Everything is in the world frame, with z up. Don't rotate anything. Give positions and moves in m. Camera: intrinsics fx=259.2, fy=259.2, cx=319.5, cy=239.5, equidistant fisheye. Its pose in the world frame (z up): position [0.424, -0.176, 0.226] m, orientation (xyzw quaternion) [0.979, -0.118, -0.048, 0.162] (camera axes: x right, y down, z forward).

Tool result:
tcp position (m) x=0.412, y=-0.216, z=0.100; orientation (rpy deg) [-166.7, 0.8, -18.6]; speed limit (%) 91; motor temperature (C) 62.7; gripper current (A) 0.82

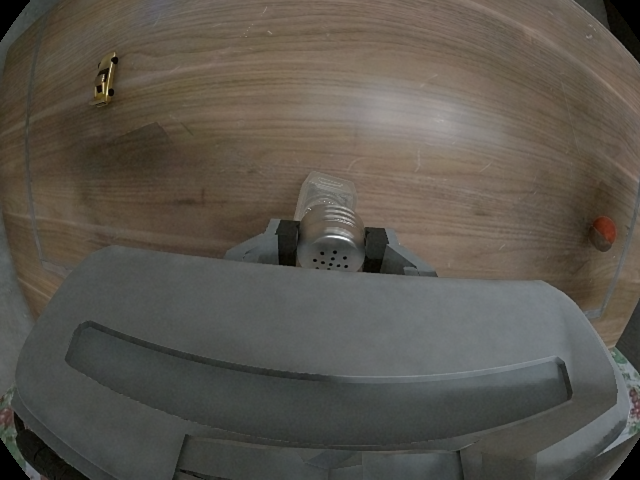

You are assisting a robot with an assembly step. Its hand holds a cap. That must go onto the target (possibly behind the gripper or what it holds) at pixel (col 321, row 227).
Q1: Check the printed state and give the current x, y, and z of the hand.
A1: x=0.412, y=-0.216, z=0.100
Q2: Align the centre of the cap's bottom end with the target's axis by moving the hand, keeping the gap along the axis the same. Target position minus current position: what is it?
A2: x=-0.005, y=0.001, z=0.000
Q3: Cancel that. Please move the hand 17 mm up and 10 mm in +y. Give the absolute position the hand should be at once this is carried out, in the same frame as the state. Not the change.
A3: x=0.412, y=-0.206, z=0.117
